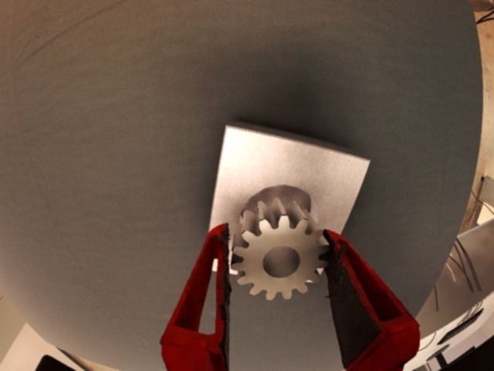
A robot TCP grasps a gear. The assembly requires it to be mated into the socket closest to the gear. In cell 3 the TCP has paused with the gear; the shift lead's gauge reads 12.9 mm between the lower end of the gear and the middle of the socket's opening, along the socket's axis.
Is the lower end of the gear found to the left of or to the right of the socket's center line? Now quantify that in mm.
4.2 mm left

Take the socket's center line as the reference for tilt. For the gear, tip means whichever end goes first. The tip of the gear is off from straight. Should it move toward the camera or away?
toward

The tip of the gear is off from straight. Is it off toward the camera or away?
away
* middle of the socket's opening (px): [279, 221]
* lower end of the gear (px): [275, 237]
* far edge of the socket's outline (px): [286, 251]
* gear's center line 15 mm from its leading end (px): [278, 250]
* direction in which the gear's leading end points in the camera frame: [0.02, -0.20, 0.98]
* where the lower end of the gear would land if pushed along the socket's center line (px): [272, 223]
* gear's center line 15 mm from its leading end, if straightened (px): [279, 255]
